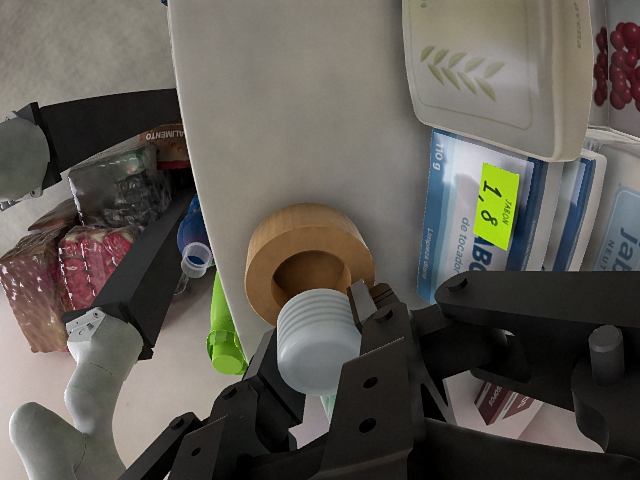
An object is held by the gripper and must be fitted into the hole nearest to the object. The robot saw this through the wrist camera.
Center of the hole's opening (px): [311, 285]
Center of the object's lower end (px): [319, 324]
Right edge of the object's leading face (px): [360, 316]
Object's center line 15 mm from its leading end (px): [324, 352]
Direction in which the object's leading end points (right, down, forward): [-0.10, -0.36, 0.93]
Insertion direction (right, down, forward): [-0.13, -0.46, 0.88]
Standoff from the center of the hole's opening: 14.6 mm
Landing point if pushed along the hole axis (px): [314, 300]

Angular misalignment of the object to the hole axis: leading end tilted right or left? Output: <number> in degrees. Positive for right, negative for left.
+0.6

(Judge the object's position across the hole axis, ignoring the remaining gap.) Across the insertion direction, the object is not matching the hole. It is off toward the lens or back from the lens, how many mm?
Back from the lens, 7.0 mm.

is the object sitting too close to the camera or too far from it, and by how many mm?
too far from the camera, 7.0 mm

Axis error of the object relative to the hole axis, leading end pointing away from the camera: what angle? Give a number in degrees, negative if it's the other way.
+6.6
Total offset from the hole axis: 7.0 mm
